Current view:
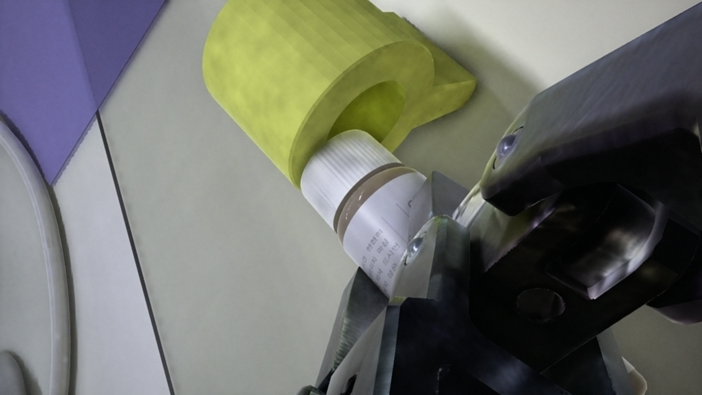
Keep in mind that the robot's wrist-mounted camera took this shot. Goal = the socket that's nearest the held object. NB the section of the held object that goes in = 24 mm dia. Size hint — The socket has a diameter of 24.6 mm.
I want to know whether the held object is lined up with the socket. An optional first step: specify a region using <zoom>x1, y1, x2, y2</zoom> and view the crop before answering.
<zoom>200, 0, 480, 280</zoom>
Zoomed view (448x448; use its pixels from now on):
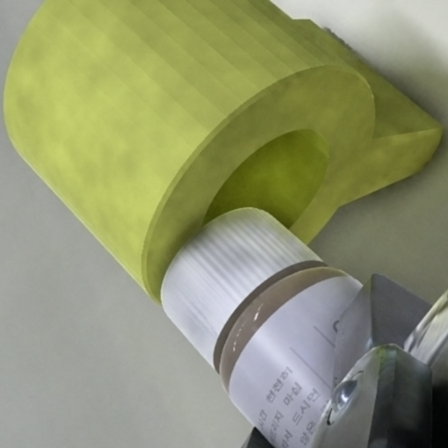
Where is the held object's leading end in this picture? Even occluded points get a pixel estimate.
[217, 263]
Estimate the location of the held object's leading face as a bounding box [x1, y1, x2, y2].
[158, 204, 273, 319]
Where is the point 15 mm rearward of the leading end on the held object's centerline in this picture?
[282, 329]
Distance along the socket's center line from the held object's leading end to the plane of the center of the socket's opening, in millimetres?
1.7 mm
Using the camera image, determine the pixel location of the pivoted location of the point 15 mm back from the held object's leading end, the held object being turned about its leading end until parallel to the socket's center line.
[284, 332]
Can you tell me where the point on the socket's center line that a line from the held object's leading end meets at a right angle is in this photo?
[273, 206]
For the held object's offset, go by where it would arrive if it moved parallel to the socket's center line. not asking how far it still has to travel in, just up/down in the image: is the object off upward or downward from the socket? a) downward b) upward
a
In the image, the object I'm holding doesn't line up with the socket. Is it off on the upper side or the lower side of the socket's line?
lower
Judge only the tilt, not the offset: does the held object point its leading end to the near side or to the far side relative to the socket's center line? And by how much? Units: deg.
4° to the far side
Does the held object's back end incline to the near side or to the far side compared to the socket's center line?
near side
